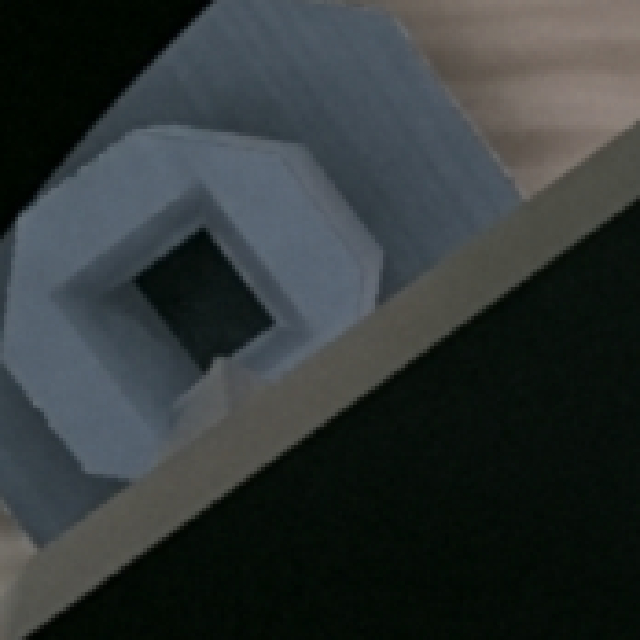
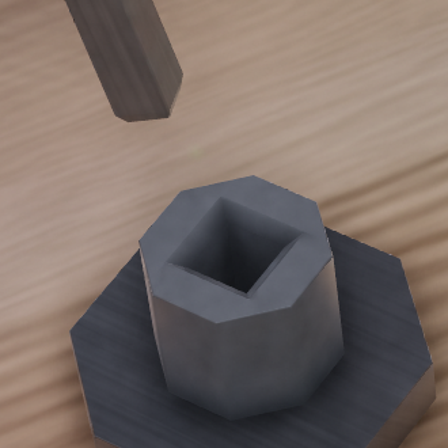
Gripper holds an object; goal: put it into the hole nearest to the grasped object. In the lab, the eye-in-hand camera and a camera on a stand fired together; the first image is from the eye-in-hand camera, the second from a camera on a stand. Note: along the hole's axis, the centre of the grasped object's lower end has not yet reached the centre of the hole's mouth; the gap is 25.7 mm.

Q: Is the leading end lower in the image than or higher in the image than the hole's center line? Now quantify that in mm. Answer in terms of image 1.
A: lower, 4.4 mm
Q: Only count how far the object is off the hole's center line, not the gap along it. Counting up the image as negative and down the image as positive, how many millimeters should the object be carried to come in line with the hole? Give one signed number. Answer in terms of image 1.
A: -4.4 mm
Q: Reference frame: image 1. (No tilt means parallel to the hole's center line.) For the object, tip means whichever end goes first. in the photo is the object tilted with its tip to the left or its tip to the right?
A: left
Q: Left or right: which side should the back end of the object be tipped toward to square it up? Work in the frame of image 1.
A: Left
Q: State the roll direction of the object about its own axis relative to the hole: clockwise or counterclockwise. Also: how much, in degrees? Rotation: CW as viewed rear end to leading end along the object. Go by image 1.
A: counterclockwise, 22 deg
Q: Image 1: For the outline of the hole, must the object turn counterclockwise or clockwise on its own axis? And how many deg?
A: clockwise, 22 deg
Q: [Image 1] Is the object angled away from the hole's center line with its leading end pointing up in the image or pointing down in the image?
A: up
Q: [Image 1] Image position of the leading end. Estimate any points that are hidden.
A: [240, 424]
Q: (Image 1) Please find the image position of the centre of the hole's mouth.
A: [182, 314]
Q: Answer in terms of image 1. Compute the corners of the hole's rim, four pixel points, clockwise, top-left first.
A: [58, 295], [199, 191], [305, 333], [165, 435]
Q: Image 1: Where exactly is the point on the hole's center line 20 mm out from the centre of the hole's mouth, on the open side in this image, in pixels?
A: [140, 342]
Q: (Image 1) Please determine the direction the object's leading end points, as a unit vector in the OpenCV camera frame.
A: [-0.19, -0.35, 0.92]
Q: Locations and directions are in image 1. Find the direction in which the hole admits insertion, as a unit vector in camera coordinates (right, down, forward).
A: [-0.04, -0.12, 0.99]
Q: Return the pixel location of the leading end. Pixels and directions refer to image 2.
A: [154, 106]
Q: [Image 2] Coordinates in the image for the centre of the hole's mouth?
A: [235, 247]
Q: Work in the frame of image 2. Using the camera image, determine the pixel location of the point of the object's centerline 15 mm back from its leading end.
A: [114, 14]
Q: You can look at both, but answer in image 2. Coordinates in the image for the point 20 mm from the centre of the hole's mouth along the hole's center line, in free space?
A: [220, 143]
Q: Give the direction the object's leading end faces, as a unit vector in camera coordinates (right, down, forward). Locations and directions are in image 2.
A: [0.33, 0.75, 0.58]
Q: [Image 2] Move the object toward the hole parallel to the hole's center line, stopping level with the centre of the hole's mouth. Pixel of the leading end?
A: [175, 240]
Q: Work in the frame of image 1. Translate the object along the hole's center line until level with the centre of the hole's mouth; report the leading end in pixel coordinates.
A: [280, 378]
